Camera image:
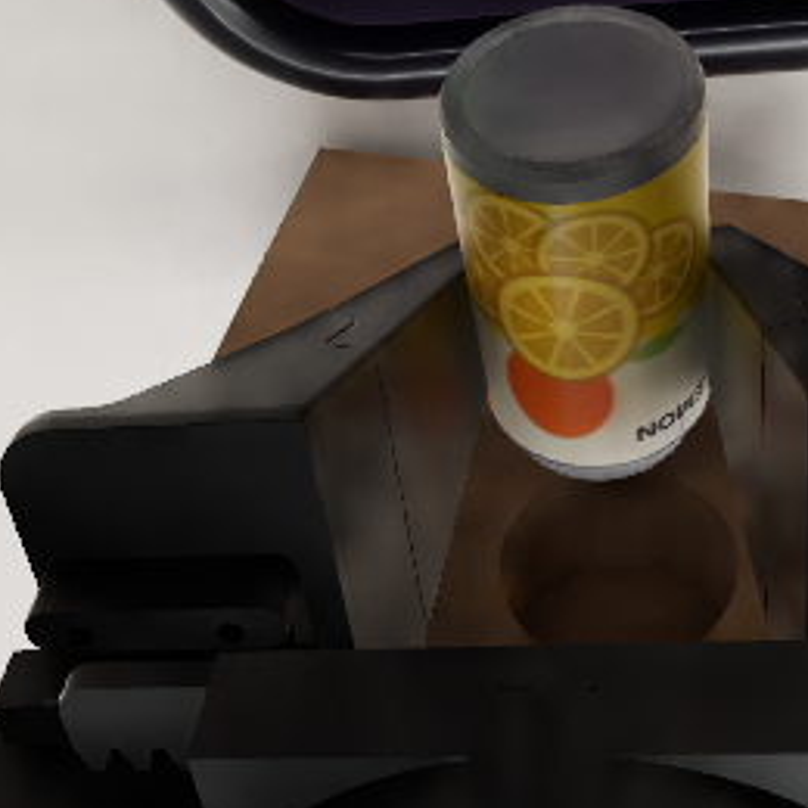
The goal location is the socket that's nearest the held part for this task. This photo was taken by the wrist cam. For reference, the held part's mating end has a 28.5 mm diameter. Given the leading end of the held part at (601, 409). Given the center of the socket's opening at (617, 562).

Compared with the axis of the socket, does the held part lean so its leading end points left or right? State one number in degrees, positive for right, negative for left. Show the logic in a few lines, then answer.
Leading end at (601, 409)
50 mm back along its center line: (571, 106)
If it were straight, that would be at (577, 107)
The difference has a component of 6.5 px left
At about 9.53 px/mm, that's 6.5 / 9.53 = 0.7 mm
Its back end leans asin(0.7 / 50) = 1° that way, so its leading end points right
=> 1
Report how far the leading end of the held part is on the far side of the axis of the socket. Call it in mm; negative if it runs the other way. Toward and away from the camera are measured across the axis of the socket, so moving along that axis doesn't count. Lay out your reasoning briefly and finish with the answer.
Leading end at (601, 409), socket at (617, 562)
Gap along the axis ≈ 29.6 mm
Pushed straight in, it lands at (612, 541)
Its miss has a component of 22.0 px farther from the camera
Scale that way ≈ 5.79 px/mm
Offset = 22.0 / 5.79 = 3.8 mm
=> 3.8
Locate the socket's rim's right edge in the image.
(738, 554)
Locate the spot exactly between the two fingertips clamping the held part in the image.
(603, 258)
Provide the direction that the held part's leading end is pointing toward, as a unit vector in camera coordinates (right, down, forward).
[0.15, 0.63, 0.76]
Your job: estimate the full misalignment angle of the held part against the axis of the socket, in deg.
1°
